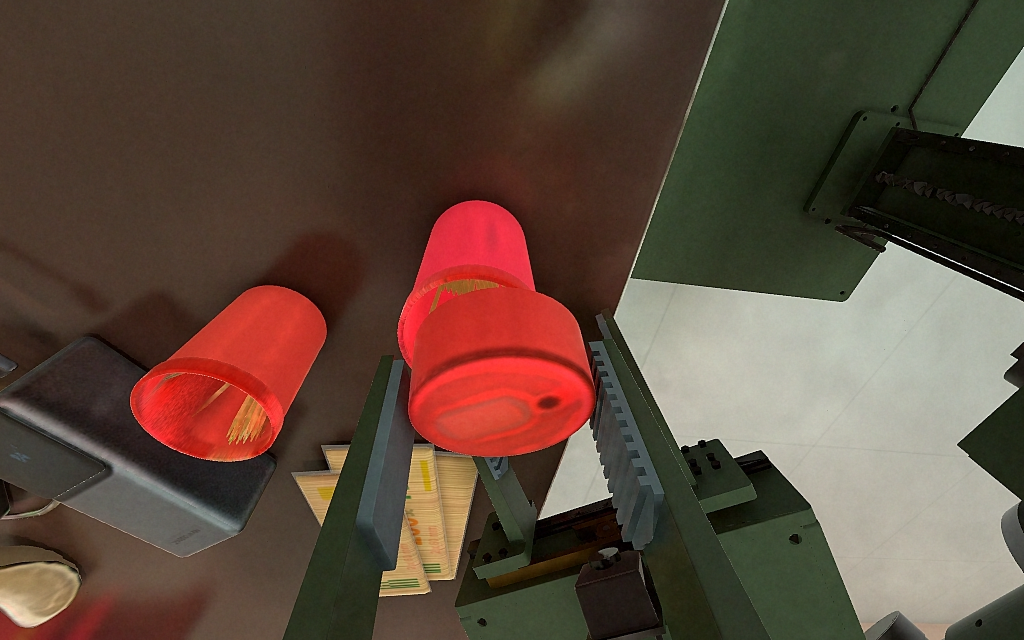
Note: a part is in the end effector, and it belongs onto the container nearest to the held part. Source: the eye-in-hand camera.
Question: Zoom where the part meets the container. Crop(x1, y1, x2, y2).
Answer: crop(360, 160, 710, 510)
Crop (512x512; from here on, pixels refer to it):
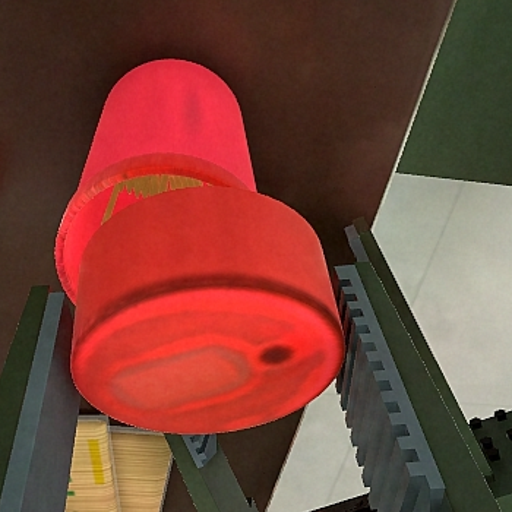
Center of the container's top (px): (165, 265)
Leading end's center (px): (203, 278)
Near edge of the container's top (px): (164, 166)
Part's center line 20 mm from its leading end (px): (209, 360)
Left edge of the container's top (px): (54, 264)
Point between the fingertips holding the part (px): (206, 320)
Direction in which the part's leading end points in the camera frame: [-0.08, -0.70, 0.70]
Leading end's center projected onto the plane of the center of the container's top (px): (202, 262)
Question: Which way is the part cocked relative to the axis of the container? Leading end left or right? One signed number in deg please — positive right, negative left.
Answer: -2.3
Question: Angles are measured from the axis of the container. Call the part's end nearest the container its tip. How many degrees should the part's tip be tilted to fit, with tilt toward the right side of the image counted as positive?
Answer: 2.3°
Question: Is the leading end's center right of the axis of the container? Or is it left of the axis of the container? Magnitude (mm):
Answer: Right, 8.1 mm
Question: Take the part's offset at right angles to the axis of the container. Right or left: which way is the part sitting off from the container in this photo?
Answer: right
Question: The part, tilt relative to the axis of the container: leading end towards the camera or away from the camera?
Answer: Towards
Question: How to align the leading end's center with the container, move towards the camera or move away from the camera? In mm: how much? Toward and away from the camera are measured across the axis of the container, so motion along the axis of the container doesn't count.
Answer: Away, 0.8 mm
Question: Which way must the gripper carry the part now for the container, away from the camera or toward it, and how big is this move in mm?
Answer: Away from the camera, 0.8 mm.
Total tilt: 11.9°
